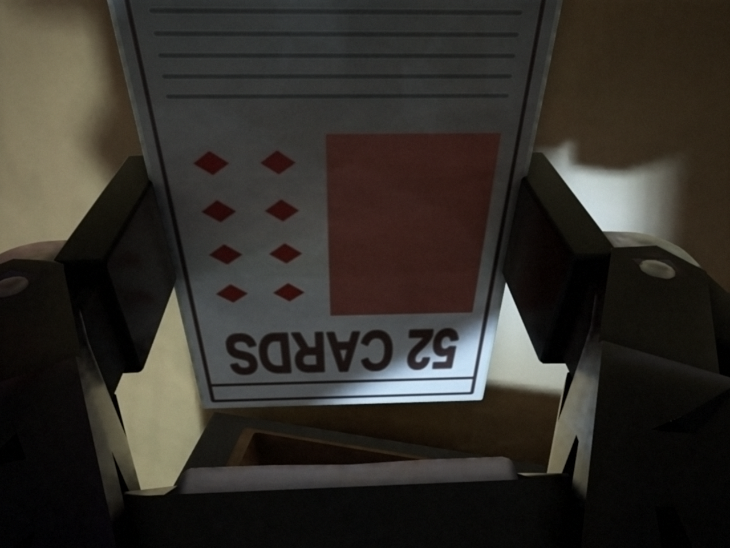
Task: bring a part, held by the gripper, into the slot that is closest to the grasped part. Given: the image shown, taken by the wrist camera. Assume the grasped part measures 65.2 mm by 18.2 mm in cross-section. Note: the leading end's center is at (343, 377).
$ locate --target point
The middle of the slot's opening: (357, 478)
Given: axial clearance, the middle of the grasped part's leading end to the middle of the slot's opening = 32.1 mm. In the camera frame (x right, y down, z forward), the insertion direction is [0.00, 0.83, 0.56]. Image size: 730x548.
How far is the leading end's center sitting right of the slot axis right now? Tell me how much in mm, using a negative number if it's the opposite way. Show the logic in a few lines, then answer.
Leading end at (343, 377), slot at (357, 478)
Gap along the axis ≈ 32.1 mm
Pushed straight in, it lands at (346, 459)
Its miss has a component of 11.2 px left
Scale that way ≈ 3.65 px/mm
Offset = 11.2 / 3.65 = 3.1 mm
Answer: -3.1
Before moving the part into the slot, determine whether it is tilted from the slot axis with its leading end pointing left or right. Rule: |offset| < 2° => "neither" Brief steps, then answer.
Leading end at (343, 377)
50 mm back along its center line: (341, 191)
If it were straight, that would be at (338, 190)
The difference has a component of 3.1 px right
At about 5.2 px/mm, that's 3.1 / 5.2 = 0.6 mm
Its back end leans asin(0.6 / 50) = 1° that way, so its leading end points left
Answer: neither
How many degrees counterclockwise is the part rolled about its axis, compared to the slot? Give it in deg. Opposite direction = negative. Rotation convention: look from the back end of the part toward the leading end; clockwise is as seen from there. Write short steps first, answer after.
Across its leading end, its midline runs from (208, 381) to (475, 373)
Matched to the slot, that would run from (218, 357) to (478, 398)
So it's rolled about 14° counterclockwise
Answer: +14
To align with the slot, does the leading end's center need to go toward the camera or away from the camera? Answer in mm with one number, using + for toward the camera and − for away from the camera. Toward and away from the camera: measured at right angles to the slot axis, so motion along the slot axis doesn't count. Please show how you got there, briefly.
Leading end at (343, 377), slot at (357, 478)
Gap along the axis ≈ 32.1 mm
Pushed straight in, it lands at (346, 459)
Its miss has a component of 19.3 px away from the camera
Scale that way ≈ 3.15 px/mm
Offset = 19.3 / 3.15 = 6.1 mm
Answer: +6.1
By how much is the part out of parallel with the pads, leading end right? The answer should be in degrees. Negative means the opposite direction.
0
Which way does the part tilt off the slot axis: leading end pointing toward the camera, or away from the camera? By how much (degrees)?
away, 1°
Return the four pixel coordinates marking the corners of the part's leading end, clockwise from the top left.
(215, 354), (467, 348), (483, 401), (201, 410)
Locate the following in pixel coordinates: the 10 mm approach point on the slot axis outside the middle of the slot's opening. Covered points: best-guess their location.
(357, 455)
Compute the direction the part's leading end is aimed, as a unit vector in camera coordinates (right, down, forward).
[-0.01, 0.82, 0.57]
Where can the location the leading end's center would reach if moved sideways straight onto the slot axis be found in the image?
(356, 395)
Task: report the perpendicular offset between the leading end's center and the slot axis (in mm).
6.8 mm
